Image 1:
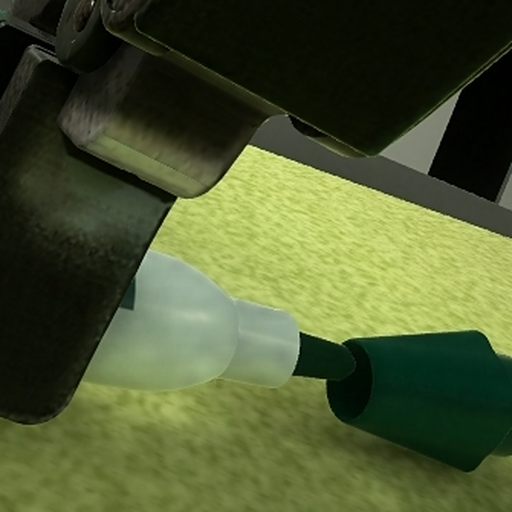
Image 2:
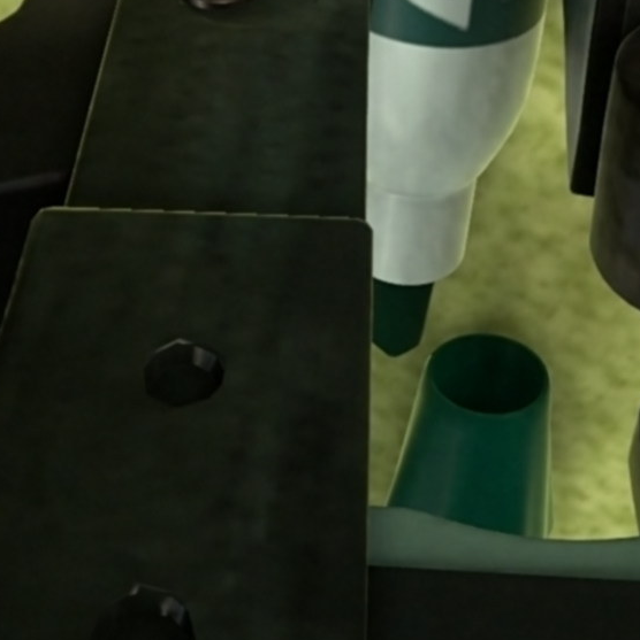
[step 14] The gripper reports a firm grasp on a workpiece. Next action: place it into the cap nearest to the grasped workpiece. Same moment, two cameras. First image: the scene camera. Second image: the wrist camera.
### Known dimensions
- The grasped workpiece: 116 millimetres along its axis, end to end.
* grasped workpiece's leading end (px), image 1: (352, 365)
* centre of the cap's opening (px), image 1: (349, 380)
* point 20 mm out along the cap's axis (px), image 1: (229, 361)
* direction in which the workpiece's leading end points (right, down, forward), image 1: [0.90, 0.27, 0.34]
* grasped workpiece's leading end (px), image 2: (393, 351)
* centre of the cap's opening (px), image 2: (488, 373)
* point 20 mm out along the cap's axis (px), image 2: (514, 202)
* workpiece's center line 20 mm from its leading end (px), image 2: (414, 170)
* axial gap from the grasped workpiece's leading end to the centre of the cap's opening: 8 mm
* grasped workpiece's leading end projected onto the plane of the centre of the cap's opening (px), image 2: (385, 419)
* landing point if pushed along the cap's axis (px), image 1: (401, 373)
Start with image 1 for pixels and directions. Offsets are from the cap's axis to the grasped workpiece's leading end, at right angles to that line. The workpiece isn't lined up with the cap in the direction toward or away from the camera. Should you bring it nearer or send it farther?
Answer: Farther
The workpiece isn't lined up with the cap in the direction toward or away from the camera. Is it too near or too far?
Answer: Too near
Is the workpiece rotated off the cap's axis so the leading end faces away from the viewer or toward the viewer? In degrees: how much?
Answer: 1.4 degrees away
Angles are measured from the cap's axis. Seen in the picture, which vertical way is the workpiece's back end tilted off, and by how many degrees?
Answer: Up, 2.3°
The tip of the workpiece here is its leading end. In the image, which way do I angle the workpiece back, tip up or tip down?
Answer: Tip up
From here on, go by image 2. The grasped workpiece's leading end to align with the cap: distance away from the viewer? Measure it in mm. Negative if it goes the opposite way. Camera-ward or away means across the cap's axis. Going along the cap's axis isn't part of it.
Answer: 8
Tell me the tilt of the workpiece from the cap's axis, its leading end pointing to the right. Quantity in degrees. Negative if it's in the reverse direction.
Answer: 0.0
